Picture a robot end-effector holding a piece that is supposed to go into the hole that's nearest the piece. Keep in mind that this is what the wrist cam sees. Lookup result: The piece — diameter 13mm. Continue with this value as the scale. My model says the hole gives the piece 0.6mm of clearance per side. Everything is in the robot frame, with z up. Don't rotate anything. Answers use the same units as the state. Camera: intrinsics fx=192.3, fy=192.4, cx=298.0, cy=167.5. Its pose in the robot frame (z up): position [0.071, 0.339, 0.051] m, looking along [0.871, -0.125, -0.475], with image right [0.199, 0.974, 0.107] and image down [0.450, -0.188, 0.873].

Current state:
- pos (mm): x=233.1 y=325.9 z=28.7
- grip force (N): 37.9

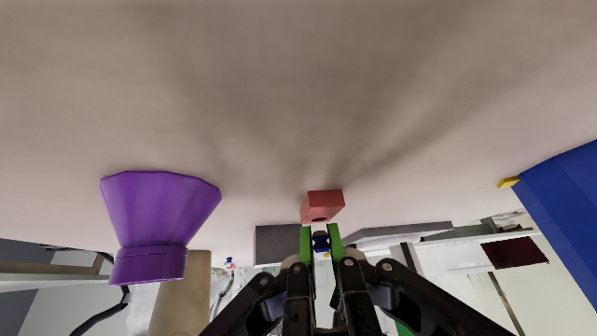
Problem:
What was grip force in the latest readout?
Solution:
37.9 N
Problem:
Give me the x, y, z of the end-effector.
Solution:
x=233.1 y=325.9 z=28.7
